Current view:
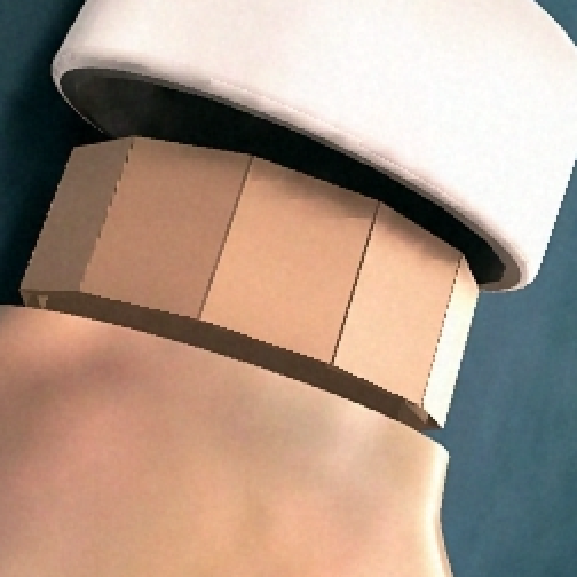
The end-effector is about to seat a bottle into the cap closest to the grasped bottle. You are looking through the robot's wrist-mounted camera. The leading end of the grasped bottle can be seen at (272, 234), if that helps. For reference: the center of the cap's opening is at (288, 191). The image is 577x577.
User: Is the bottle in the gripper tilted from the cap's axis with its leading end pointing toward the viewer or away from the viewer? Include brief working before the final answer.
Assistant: If it were straight, the bottle would be seen about 81° from end-on
It's seen about 75° from end-on
Its rear end leans 81 - 75 = 6° toward the viewer, so its leading end points away from the viewer
So: Away
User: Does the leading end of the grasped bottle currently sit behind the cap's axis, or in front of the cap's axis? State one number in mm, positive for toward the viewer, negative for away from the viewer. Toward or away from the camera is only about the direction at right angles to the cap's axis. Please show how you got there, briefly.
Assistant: Leading end at (272, 234), cap at (288, 191)
Gap along the axis ≈ 3.2 mm
Pushed straight in, it lands at (287, 200)
Its miss has a component of 8.9 px away from the viewer
Scale that way ≈ 2.33 px/mm
Offset = 8.9 / 2.33 = 3.8 mm
So: -3.8
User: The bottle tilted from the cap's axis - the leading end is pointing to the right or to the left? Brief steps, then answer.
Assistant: Leading end at (272, 234)
20 mm back along its center line: (198, 464)
If it were straight, that would be at (175, 455)
The difference has a component of 24.3 px to the right
At about 12.4 px/mm, that's 24.3 / 12.4 = 2.0 mm
Its rear end leans asin(2.0 / 20) = 6° that way, so its leading end points to the left
So: Left
